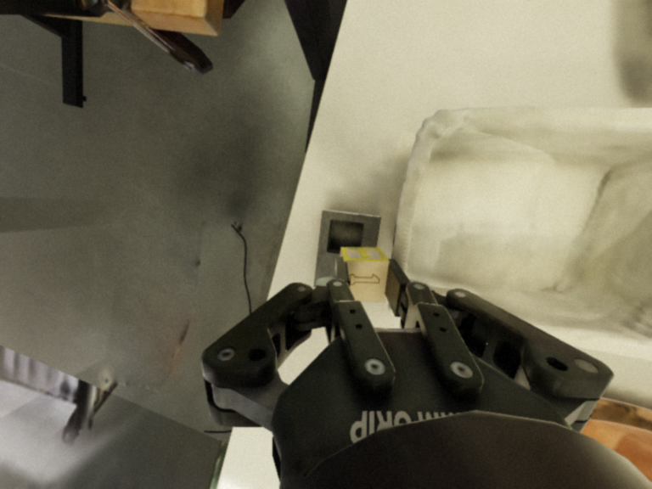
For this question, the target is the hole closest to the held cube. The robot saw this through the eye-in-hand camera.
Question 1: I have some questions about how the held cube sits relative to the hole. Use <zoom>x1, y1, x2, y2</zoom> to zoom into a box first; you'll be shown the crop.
<zoom>330, 190, 470, 330</zoom>
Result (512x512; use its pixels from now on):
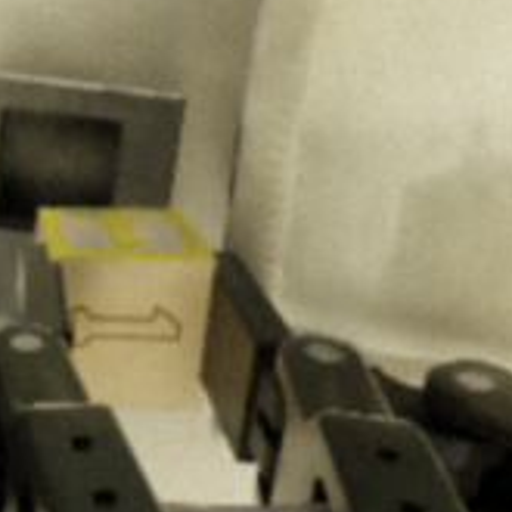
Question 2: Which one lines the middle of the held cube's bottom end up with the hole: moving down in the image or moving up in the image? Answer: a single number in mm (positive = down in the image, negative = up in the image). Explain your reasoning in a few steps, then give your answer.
Leading end at [104, 275], hole at [53, 175]
Gap along the axis ≈ 37.2 mm
Pushed straight in, it lands at [108, 240]
Its miss has a component of 64.0 px down in the image
Scale that way ≈ 3.88 px/mm
Offset = 64.0 / 3.88 = 16.5 mm
=> -16.5
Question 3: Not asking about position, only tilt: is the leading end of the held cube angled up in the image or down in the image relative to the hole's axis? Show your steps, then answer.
Leading end at [104, 275]
30 mm back along its center line: [125, 336]
If it were straight, that would be at [100, 313]
The difference has a component of 22.7 px down in the image
At about 5.32 px/mm, that's 22.7 / 5.32 = 4.3 mm
Its rear end leans asin(4.3 / 30) = 8° that way, so its leading end points up in the image
=> up
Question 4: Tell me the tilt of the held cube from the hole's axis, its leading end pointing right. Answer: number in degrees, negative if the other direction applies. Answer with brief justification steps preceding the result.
Leading end at [104, 275]
30 mm back along its center line: [125, 336]
If it were straight, that would be at [100, 313]
The difference has a component of 26.0 px right
At about 5.56 px/mm, that's 26.0 / 5.56 = 4.7 mm
Its rear end leans asin(4.7 / 30) = 9° that way, so its leading end points left
=> -9
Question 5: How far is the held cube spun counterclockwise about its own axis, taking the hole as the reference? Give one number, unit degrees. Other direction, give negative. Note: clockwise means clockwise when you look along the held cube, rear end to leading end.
5
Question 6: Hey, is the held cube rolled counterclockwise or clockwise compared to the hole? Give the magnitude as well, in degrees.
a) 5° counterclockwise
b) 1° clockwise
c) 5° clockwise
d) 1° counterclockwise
a
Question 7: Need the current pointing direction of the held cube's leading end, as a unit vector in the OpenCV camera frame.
[0.00, -0.29, 0.96]
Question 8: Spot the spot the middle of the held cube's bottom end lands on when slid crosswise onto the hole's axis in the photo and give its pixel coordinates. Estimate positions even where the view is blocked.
[38, 197]
